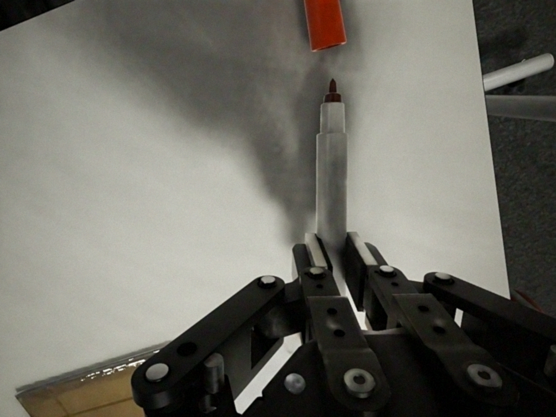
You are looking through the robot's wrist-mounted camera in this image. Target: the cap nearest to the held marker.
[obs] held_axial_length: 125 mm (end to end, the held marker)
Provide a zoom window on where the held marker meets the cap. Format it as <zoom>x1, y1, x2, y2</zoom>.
<zoom>270, 40, 380, 150</zoom>
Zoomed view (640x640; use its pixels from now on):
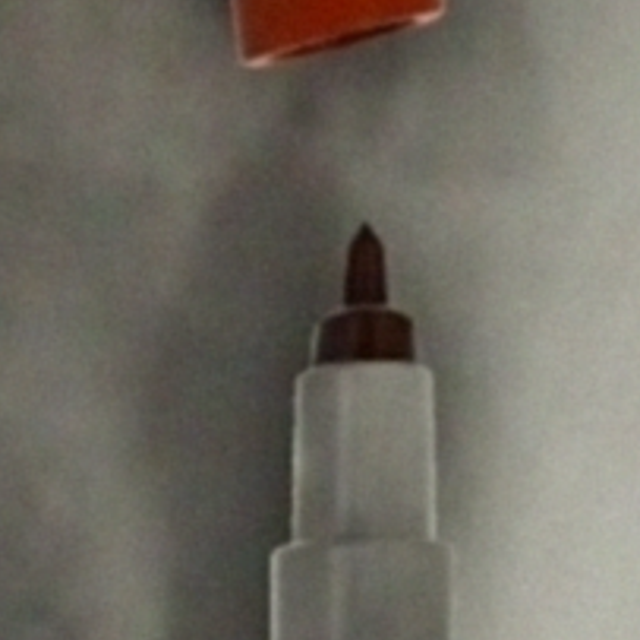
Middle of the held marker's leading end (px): x=365, y=219
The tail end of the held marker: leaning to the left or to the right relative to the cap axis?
Left
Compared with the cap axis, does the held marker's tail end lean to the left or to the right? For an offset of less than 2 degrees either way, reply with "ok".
Left
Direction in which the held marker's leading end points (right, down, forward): [-0.01, -0.99, -0.11]
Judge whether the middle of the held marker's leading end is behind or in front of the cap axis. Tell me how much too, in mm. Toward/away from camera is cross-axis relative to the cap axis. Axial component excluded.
Can't tell exactly from this view: probably between 9 mm in front and 5 mm behind. I'd look again from closer, or from another side.
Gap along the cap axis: 14 mm
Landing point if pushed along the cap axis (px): x=336, y=39
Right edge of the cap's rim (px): x=418, y=20
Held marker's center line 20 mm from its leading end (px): x=363, y=473
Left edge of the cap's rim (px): x=268, y=60
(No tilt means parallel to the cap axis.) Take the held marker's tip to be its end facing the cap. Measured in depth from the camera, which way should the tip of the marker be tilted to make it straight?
Toward the camera
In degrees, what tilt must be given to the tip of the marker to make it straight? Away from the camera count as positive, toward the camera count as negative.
-15°
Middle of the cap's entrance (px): x=342, y=40
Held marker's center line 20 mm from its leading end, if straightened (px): x=405, y=468
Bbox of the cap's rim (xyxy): [268, 19, 418, 61]
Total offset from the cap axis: 3 mm
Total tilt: 18 degrees
